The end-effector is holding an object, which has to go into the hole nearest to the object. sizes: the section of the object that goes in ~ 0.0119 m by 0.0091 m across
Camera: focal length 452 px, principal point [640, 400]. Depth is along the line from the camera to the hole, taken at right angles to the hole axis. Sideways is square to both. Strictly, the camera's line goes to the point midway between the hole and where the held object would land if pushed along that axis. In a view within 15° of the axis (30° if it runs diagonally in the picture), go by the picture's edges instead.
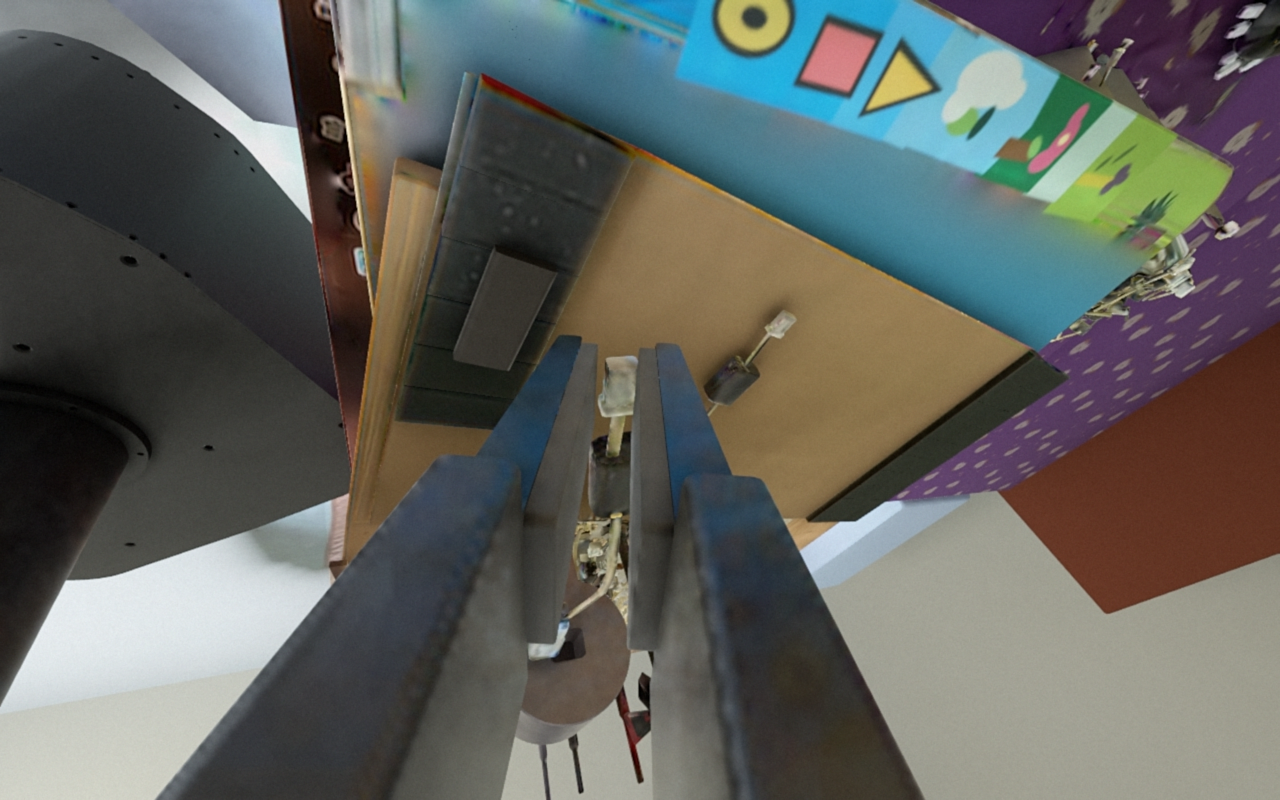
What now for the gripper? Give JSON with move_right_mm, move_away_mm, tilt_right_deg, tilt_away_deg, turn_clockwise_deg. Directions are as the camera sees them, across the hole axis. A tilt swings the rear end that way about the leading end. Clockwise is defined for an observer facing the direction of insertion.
{"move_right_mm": 7.8, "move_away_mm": 6.2, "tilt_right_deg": 5, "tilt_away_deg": -3, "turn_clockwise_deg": 1}
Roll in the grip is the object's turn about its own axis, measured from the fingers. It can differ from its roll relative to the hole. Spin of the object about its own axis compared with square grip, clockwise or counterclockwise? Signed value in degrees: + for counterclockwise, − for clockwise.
18
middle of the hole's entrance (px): [567, 644]
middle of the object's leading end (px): [542, 647]
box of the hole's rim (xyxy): [548, 626, 586, 663]
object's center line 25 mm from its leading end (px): [551, 618]
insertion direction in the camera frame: [-0.32, 0.67, 0.67]
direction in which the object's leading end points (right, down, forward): [-0.27, 0.74, 0.61]
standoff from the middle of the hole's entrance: 1 mm
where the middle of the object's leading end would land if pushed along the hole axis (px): [542, 647]
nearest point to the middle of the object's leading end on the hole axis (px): [567, 644]
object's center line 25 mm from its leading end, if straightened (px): [554, 625]
